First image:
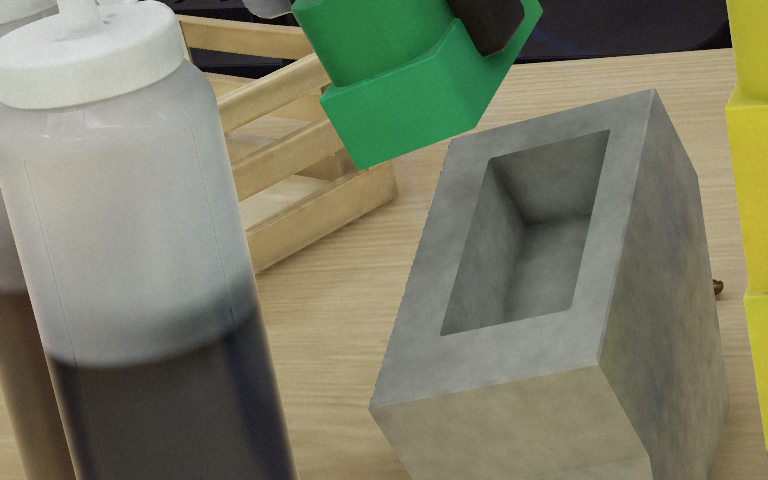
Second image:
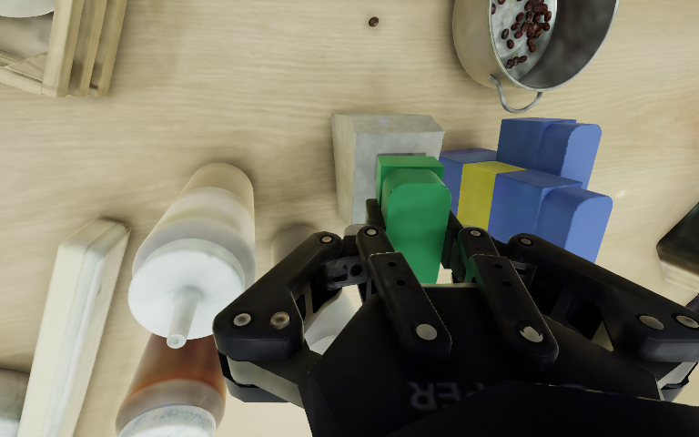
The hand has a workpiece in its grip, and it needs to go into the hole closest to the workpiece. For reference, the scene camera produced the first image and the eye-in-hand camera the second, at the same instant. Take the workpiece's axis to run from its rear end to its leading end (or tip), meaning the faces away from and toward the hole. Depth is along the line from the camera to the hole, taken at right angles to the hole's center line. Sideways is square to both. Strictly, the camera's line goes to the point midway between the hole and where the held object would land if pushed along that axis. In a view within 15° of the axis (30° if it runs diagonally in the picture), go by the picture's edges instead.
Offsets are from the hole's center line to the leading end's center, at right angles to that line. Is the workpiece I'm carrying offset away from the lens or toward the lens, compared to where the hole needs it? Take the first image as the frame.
It's offset away from the lens.
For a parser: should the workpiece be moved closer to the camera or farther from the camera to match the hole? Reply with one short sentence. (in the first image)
It should be moved closer to the camera.
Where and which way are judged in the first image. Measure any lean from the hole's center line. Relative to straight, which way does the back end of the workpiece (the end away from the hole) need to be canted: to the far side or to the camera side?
Camera side
